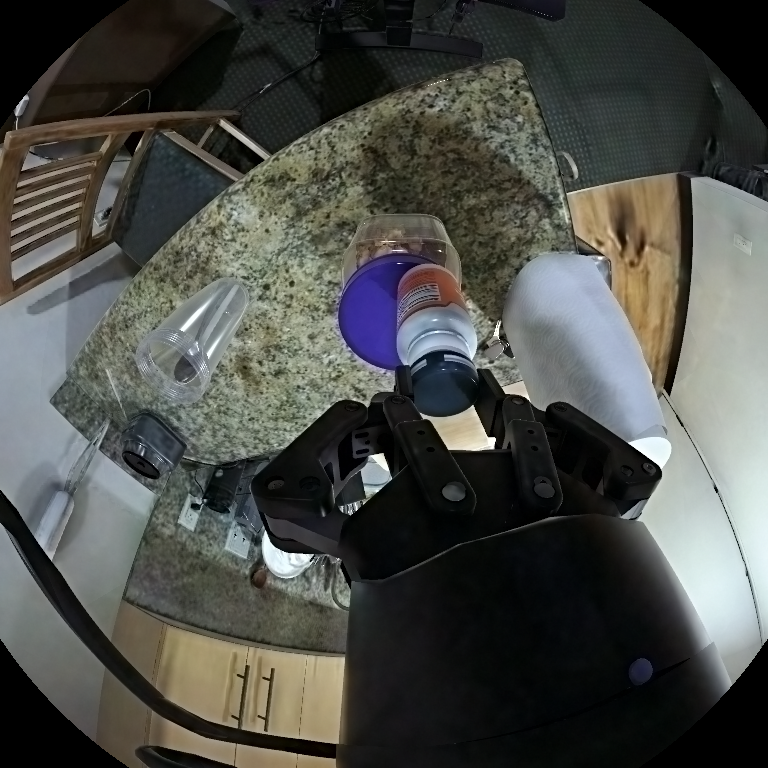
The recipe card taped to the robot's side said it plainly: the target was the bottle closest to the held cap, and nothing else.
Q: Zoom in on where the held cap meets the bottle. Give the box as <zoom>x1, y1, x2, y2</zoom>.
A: <zoom>370, 310, 500, 440</zoom>
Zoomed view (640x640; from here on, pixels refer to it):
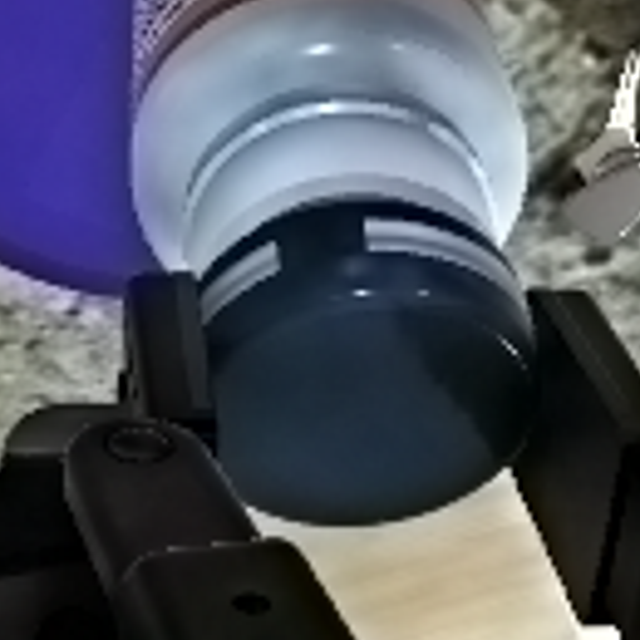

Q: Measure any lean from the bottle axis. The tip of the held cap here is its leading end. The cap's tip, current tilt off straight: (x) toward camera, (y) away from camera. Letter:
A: x

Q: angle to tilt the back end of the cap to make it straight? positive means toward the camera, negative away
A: +4.6°
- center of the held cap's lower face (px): (353, 329)
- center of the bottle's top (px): (349, 303)
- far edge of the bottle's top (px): (365, 416)
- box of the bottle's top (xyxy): [189, 172, 507, 418]
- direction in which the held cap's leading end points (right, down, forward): [0.02, -0.73, 0.68]
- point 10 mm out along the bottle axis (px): (358, 363)
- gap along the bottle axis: 4.4 mm
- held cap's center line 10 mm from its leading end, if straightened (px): (361, 391)
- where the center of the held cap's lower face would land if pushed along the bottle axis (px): (349, 303)
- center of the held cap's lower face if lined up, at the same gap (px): (353, 329)
